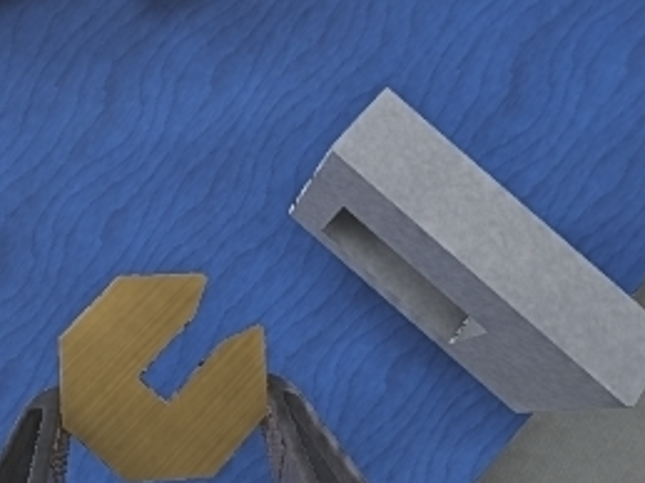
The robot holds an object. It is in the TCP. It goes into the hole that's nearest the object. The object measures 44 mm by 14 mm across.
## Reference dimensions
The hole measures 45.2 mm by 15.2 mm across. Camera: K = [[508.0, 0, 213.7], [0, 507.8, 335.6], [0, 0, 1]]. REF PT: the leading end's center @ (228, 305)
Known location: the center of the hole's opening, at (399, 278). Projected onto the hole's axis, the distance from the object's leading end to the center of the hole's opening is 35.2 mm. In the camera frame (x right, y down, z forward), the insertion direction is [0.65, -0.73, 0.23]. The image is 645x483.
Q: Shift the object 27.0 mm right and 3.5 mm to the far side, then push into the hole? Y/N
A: No. Swing the object's tail end 5 deg to the near side, pivoting on its leading end. Turn it 3 deg counterclockwise, as seen from its tail end. Then make that move, and push it straight in.
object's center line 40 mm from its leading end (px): (110, 436)
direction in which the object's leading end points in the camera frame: [0.66, -0.74, 0.14]
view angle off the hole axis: 59 deg
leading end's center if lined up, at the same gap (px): (314, 383)
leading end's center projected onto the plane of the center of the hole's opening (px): (319, 204)
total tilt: 5 deg
